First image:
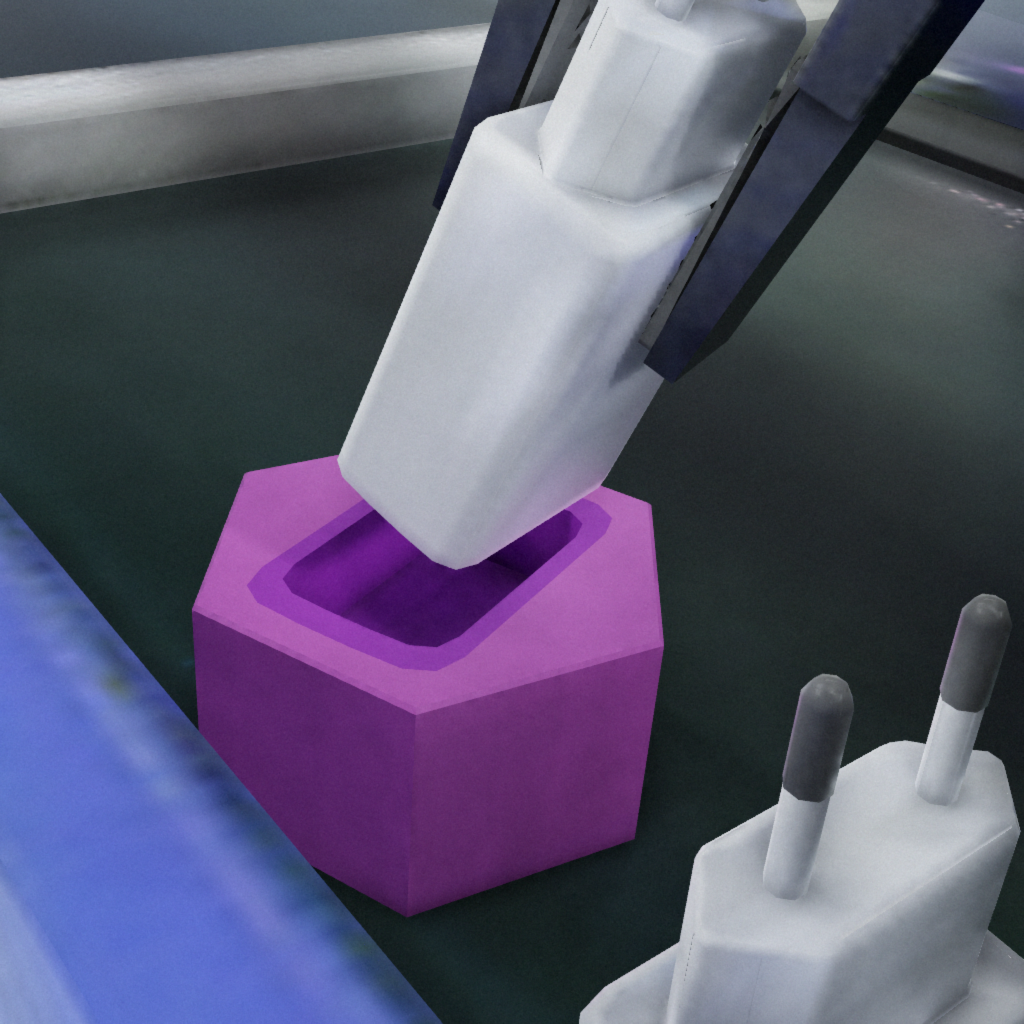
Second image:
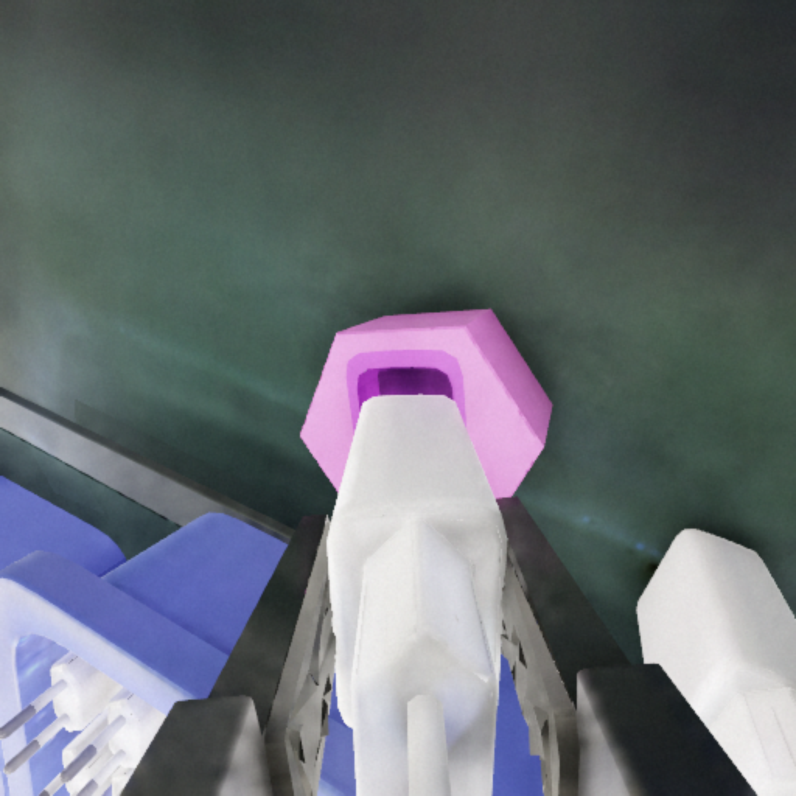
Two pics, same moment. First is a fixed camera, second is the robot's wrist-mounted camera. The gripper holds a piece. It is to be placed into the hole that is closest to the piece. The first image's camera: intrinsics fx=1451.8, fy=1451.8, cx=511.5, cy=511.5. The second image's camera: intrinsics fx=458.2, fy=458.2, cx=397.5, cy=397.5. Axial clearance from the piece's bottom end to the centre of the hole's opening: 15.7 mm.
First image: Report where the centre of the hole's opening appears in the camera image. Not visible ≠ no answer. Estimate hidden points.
(439, 550)
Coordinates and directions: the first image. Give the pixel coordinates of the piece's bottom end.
(475, 473)
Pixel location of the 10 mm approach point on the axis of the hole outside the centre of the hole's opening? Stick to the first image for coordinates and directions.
(441, 492)
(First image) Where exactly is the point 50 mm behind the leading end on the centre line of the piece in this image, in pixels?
(623, 180)
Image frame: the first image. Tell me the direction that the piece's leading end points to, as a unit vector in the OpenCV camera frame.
[-0.37, 0.67, 0.64]
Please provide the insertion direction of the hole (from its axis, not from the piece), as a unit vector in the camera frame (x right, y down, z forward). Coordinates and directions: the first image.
[-0.07, 0.85, 0.52]
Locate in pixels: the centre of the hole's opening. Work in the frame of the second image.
(408, 441)
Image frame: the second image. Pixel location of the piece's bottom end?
(409, 468)
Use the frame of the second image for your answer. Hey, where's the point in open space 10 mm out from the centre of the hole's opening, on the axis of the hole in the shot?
(395, 455)
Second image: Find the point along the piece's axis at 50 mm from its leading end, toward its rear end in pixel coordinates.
(416, 610)
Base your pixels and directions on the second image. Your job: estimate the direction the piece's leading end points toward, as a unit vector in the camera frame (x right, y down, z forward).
[0.00, -0.28, 0.96]
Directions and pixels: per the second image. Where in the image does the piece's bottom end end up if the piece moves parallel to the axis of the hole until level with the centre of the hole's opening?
(428, 445)
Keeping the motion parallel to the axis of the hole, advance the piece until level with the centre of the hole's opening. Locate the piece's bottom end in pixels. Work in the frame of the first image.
(470, 566)
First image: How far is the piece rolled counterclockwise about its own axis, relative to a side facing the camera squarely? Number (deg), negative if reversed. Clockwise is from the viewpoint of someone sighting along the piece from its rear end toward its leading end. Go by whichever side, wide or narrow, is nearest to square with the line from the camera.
-23
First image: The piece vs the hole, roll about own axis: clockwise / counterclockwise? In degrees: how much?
Clockwise, 5°
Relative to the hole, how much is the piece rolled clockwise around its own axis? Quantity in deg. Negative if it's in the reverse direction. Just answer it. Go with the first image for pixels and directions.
+5
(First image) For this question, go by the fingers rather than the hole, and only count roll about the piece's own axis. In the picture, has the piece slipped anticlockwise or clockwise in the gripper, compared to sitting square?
clockwise
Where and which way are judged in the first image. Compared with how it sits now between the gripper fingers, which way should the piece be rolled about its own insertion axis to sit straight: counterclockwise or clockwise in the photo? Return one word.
counterclockwise
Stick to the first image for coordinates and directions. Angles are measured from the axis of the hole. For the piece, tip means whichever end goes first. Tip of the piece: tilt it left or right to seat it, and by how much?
Right by 18°
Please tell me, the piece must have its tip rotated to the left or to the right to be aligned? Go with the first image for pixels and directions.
To the right.
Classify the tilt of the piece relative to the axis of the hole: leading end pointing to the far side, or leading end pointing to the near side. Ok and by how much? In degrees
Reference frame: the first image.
Far side, 12°
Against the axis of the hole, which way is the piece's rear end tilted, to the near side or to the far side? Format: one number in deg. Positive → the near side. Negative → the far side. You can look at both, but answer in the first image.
+12
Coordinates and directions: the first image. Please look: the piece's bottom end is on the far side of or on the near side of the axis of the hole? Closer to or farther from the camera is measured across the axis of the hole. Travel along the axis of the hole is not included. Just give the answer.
Near side
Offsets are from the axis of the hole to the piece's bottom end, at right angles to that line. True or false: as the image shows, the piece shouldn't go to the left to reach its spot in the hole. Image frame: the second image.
False
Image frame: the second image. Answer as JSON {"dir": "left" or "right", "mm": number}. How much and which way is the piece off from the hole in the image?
{"dir": "right", "mm": 6}
